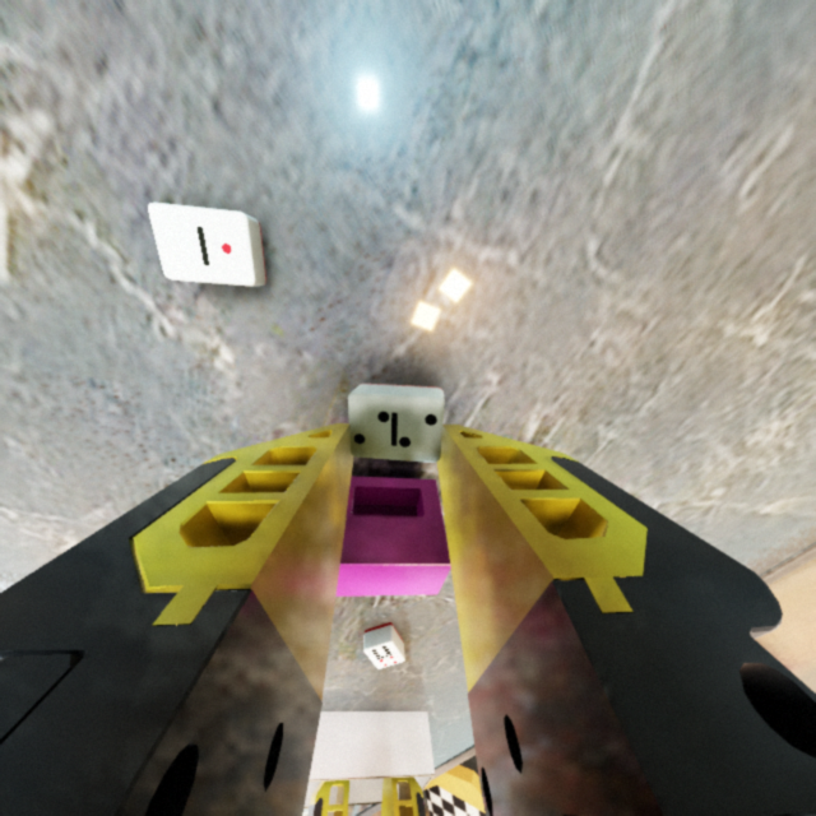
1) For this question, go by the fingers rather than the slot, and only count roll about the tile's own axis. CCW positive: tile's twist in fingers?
-9.4°

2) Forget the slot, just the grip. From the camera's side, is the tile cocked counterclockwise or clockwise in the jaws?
clockwise

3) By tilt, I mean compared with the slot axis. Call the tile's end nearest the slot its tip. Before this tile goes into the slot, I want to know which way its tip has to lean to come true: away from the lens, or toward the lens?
Away from the lens

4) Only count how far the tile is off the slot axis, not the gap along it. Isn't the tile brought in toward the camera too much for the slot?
Yes

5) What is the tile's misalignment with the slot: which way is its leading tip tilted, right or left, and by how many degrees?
Right, 8.0 degrees

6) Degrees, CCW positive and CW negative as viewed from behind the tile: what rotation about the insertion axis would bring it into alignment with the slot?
11.6°

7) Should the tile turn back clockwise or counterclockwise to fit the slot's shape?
counterclockwise

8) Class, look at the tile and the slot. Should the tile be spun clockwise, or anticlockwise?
anticlockwise
